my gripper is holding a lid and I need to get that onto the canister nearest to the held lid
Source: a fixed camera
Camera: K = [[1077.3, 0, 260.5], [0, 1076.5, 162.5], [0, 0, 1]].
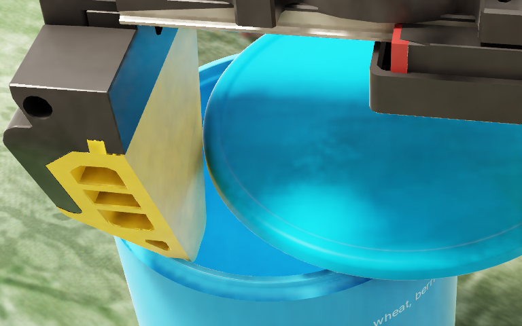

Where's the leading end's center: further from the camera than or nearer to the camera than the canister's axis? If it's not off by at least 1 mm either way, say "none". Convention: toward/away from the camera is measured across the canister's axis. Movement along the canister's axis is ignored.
nearer

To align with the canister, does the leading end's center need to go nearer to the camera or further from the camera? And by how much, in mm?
4.5 mm further

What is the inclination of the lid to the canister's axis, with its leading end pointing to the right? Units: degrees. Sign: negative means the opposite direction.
-1

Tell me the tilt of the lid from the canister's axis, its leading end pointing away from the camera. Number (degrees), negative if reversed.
0
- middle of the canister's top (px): (279, 151)
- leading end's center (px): (401, 127)
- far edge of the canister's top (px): (279, 45)
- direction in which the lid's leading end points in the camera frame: [0.09, 0.71, 0.70]
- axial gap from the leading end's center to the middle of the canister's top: 9.9 mm
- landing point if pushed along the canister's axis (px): (401, 155)
